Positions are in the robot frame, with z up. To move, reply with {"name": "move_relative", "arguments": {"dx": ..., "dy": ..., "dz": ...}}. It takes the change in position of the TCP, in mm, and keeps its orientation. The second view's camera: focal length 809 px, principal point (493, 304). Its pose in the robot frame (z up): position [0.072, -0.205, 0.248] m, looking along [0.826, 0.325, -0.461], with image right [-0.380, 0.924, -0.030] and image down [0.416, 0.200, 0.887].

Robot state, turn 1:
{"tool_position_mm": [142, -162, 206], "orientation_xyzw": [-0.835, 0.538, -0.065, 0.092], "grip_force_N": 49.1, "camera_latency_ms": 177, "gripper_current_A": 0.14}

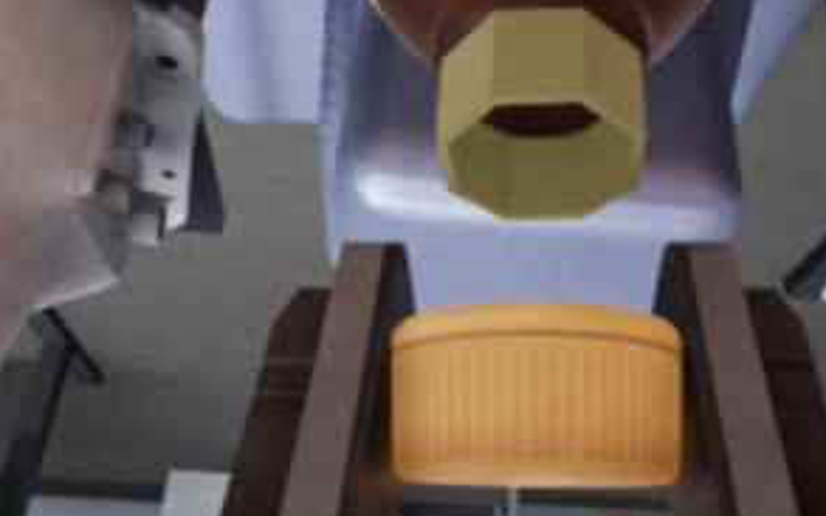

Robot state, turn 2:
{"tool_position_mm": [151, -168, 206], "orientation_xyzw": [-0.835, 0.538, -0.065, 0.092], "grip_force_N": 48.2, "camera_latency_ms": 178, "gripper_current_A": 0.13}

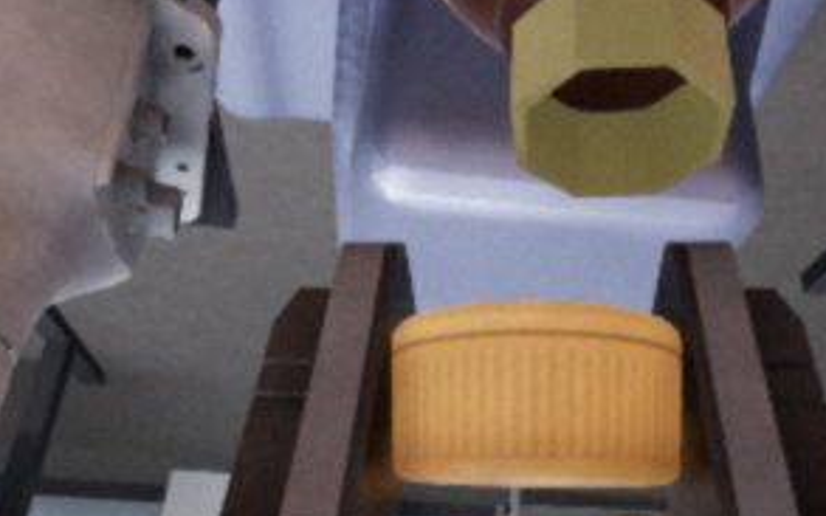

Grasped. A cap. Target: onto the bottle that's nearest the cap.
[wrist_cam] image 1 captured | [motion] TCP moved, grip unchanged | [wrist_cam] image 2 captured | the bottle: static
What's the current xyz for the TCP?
[151, -168, 206]

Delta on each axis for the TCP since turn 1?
[9, -6, 0]

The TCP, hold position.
{"name": "move_relative", "arguments": {"dx": 0, "dy": 0, "dz": 0}}
